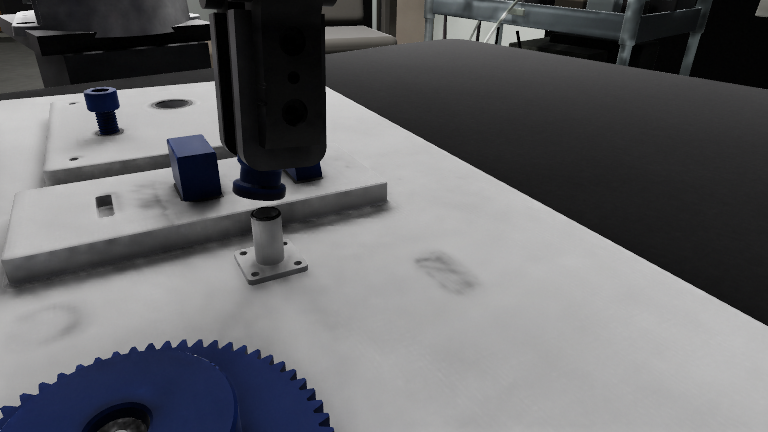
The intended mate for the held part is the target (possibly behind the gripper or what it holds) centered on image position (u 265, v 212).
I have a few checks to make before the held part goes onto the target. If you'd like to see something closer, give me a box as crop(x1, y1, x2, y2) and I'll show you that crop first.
crop(200, 130, 300, 230)
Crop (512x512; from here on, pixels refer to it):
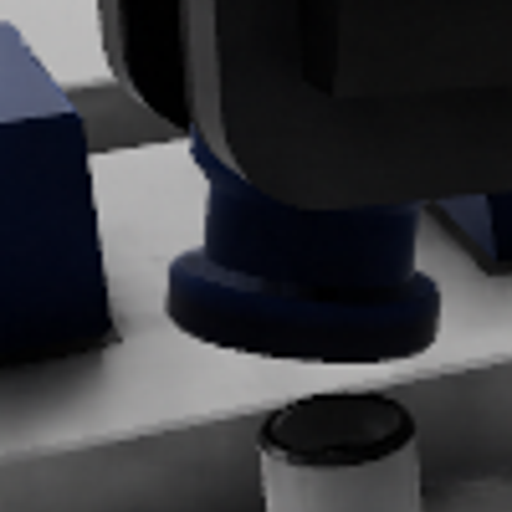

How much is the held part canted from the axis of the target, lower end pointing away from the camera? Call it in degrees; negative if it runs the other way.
-11

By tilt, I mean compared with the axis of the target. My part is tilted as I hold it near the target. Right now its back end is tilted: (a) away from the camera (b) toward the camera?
a

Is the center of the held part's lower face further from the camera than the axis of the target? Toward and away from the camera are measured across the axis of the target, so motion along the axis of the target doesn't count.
yes

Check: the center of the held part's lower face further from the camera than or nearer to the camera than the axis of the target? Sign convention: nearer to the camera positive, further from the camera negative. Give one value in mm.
-3

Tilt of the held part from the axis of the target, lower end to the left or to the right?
left

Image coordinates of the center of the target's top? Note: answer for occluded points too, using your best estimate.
[336, 423]

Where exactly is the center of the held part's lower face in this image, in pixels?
[302, 330]

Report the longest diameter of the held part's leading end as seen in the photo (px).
273 px

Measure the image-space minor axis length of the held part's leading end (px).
62 px

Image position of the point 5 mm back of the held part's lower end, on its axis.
[310, 241]

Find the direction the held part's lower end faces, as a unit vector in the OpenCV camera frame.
[-0.15, 0.96, 0.24]

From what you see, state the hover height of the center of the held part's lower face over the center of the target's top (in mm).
4 mm

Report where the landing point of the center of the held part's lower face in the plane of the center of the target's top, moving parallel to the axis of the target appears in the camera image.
[309, 404]
